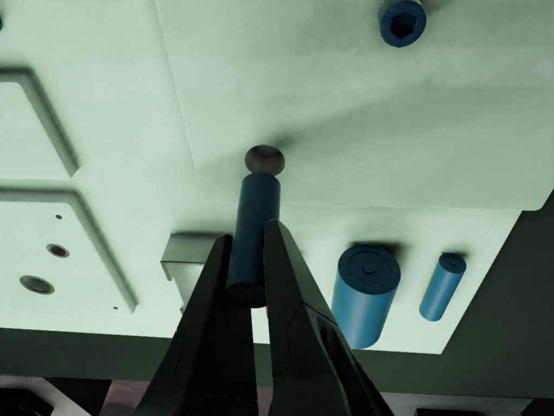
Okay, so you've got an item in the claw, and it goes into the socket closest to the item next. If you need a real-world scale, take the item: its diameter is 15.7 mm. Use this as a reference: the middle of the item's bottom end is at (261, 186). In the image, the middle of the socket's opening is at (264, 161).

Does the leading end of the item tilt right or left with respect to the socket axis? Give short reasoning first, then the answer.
Leading end at (261, 186)
30 mm back along its center line: (255, 247)
If it were straight, that would be at (251, 244)
The difference has a component of 4.5 px right
At about 2.93 px/mm, that's 4.5 / 2.93 = 1.5 mm
Its rear end leans asin(1.5 / 30) = 3° that way, so its leading end points left
=> left
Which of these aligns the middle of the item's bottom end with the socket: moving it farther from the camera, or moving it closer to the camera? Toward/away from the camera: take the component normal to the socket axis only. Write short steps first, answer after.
Leading end at (261, 186), socket at (264, 161)
Gap along the axis ≈ 13.4 mm
Pushed straight in, it lands at (264, 165)
Its miss has a component of 3.5 px farther from the camera
Scale that way ≈ 1.89 px/mm
Offset = 3.5 / 1.89 = 1.9 mm
=> closer
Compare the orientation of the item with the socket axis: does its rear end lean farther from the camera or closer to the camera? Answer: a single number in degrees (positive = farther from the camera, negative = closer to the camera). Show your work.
If it were straight, the item would be seen about 42° from end-on
It's seen about 44° from end-on
Its rear end leans 44 - 42 = 2° farther from the camera, so its leading end points closer to the camera
=> 2
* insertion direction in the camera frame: [0.08, -0.70, 0.71]
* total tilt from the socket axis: 4°
